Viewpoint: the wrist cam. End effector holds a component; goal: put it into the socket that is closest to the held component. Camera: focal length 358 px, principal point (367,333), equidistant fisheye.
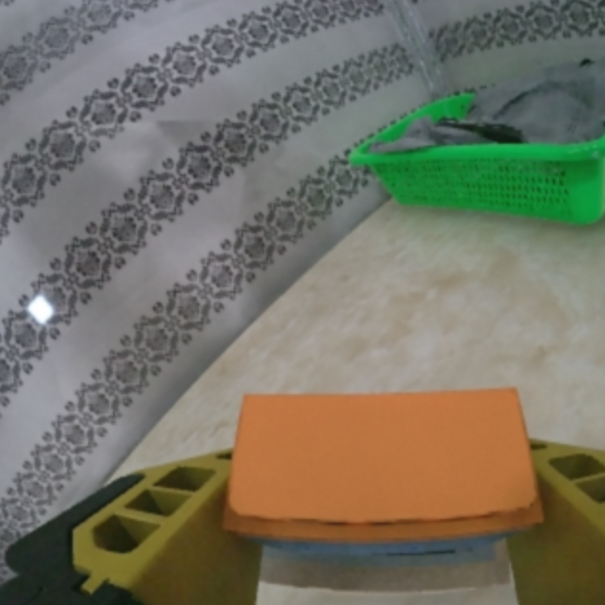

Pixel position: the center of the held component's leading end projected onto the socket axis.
(372,499)

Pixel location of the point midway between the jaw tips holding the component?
(381,474)

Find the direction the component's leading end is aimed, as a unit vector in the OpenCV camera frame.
[0.04, 0.63, 0.78]

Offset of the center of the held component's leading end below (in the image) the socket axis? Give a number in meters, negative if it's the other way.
0.0024

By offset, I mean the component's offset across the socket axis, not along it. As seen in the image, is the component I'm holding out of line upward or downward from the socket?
downward

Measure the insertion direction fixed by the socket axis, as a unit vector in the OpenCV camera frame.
[0.04, 0.62, 0.78]

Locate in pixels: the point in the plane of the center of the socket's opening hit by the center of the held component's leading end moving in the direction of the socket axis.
(382,510)

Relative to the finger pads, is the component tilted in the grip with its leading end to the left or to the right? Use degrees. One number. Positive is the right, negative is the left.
0

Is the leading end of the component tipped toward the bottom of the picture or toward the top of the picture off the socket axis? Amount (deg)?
1° down

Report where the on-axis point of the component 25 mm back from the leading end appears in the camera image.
(382,488)

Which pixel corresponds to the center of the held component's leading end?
(382,506)

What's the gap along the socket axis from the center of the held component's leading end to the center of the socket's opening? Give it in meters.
Can't tell exactly when looking along the axis: roughly 0.0000 to 0.0130 m. A look from the side would settle it.

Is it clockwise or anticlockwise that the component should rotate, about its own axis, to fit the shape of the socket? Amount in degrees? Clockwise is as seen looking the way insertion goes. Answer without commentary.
2° clockwise

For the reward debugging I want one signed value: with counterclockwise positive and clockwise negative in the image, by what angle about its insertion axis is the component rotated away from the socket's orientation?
2°

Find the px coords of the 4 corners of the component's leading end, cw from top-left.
(288,460), (473,456), (483,546), (281,550)

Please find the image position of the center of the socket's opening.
(372,504)

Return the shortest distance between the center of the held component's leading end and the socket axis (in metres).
0.0039
